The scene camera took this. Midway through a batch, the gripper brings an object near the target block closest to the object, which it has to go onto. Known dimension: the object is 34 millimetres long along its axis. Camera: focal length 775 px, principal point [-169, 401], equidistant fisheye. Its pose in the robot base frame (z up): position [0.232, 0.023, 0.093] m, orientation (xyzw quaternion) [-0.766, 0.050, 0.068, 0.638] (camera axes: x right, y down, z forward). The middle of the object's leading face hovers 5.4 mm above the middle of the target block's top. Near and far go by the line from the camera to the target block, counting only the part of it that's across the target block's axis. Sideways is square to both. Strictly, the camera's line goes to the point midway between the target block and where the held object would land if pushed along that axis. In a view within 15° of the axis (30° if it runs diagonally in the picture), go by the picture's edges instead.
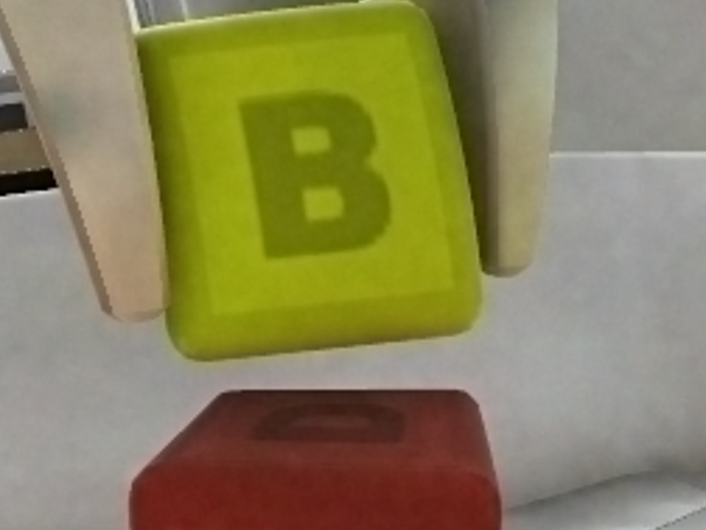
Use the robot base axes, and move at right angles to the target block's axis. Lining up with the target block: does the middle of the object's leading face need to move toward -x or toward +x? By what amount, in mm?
-x, 7 mm
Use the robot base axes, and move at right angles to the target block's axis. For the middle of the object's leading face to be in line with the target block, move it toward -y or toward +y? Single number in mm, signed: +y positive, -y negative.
-14
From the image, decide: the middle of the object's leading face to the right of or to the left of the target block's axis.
Left
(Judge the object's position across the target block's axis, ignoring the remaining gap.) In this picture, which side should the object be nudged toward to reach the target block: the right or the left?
It should be nudged toward the right.
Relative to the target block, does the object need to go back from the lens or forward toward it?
Forward toward the lens, 15 mm.
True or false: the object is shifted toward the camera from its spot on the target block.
False
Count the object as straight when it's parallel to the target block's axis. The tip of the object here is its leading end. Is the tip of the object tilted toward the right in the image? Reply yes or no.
yes
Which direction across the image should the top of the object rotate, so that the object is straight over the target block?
Right
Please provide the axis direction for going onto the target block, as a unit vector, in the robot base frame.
[0.00, 0.00, -1.00]
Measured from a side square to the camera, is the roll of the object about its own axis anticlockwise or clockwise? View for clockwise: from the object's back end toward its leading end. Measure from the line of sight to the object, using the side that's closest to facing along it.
Anticlockwise
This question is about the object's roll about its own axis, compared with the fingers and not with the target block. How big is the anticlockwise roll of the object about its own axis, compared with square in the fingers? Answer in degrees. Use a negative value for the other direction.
-7.9
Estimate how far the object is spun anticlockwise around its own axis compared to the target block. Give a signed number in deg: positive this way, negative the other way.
18.9
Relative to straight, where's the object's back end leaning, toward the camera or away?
It's leaning away from the camera.
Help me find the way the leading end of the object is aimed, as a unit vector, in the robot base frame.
[-0.03, -0.11, -0.99]
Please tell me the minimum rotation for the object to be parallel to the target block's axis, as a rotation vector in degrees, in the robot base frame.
[6, -2, 0]
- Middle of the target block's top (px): [329, 421]
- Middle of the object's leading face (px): [309, 341]
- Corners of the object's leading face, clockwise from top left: [173, 347], [397, 323], [488, 334], [178, 367]
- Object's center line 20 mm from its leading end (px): [285, 169]
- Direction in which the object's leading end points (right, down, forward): [0.14, 0.99, 0.07]
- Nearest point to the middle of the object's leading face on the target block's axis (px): [327, 367]
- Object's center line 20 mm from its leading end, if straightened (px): [291, 166]
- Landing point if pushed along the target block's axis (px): [312, 387]
